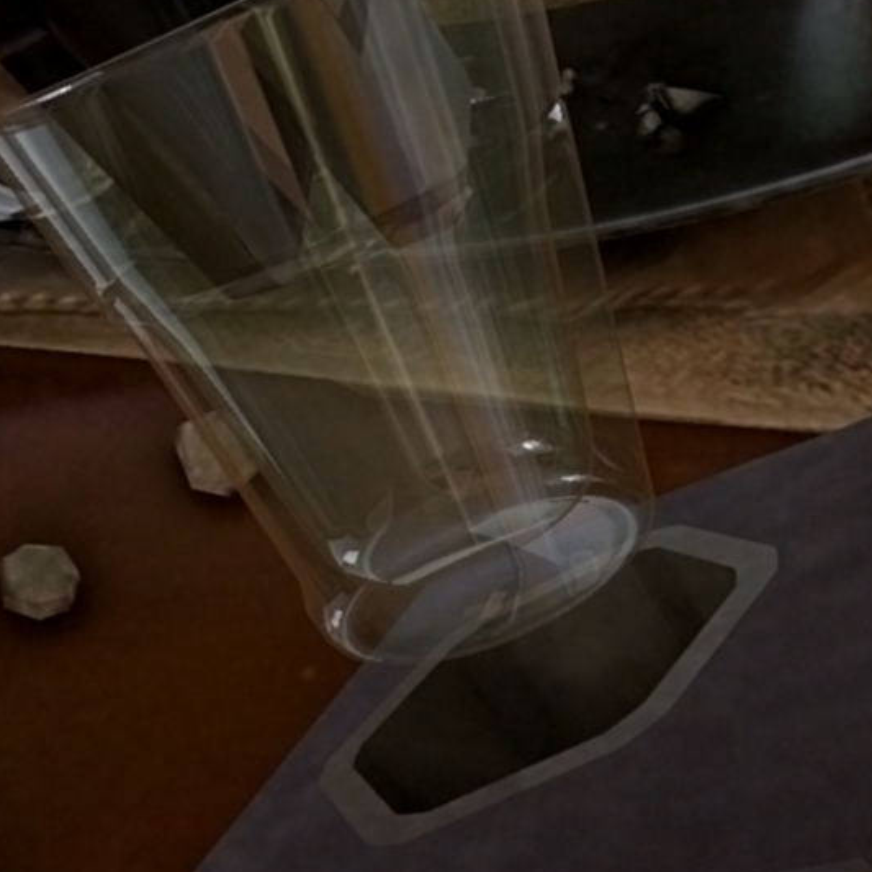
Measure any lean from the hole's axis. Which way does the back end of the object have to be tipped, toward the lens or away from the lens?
Away from the lens

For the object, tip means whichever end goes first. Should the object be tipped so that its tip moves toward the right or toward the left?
Its tip should move toward the right.

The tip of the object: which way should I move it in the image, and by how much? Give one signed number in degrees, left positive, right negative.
-8°

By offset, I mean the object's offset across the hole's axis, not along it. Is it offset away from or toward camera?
Toward

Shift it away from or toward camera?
Away

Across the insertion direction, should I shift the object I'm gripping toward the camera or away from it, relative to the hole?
I should shift it away from the camera.

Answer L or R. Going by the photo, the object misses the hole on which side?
R
